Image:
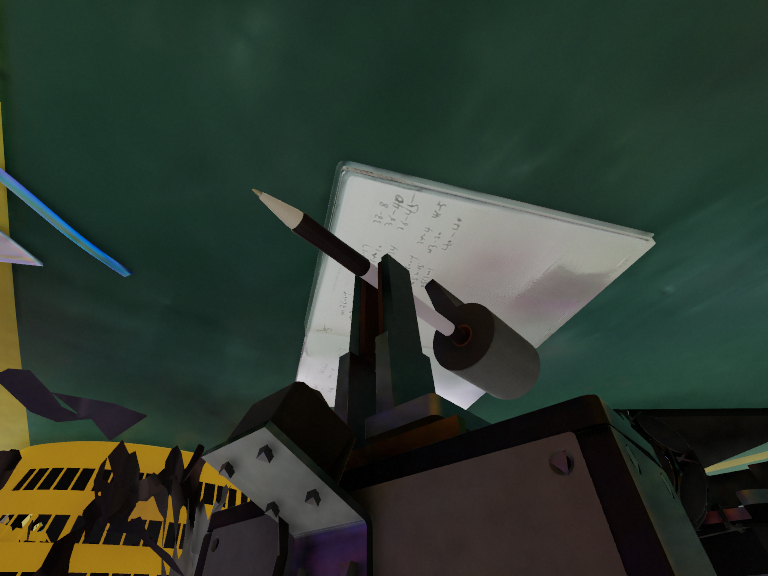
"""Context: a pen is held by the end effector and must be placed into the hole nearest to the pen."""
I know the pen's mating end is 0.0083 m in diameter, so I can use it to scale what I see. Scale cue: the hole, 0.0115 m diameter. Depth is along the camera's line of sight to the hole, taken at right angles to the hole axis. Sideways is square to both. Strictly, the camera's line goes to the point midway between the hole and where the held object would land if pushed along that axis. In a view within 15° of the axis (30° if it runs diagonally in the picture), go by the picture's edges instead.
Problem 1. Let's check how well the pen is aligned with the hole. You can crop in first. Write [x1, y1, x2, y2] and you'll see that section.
[410, 280, 510, 380]
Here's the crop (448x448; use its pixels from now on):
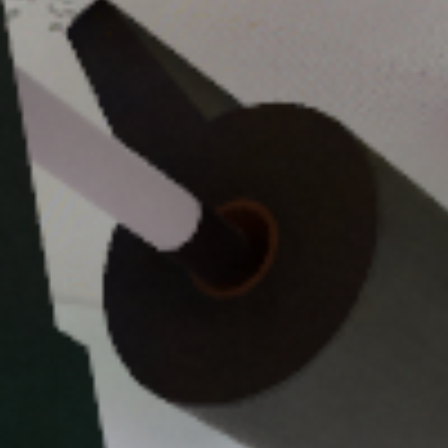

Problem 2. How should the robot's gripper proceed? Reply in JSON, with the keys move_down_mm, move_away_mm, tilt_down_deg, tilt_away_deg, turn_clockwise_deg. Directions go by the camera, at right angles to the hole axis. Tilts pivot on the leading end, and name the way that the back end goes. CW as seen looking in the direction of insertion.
{"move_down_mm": -1.5, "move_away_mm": 0.2, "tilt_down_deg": 1, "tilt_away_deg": 1, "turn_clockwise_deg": 0}
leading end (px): [225, 258]
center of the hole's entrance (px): [231, 248]
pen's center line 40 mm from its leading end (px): [35, 122]
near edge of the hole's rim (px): [261, 267]
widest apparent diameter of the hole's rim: 89 px
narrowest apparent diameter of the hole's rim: 67 px
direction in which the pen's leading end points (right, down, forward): [0.67, 0.47, 0.58]

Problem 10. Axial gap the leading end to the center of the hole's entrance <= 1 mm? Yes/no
yes
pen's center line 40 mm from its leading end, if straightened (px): [28, 125]
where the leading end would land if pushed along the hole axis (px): [226, 258]
